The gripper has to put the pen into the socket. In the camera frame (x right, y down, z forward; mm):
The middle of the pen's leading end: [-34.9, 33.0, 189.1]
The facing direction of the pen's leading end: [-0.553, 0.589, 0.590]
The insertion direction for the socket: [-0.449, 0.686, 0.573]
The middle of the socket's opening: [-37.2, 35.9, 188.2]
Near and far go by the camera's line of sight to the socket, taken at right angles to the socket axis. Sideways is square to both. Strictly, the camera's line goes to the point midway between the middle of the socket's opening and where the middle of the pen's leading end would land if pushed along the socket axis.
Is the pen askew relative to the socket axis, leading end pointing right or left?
Left
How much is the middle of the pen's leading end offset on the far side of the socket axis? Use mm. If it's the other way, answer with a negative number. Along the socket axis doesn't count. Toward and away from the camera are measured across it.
2.8
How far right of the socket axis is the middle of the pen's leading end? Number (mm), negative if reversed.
0.5
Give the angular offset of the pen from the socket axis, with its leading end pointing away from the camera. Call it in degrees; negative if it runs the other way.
2
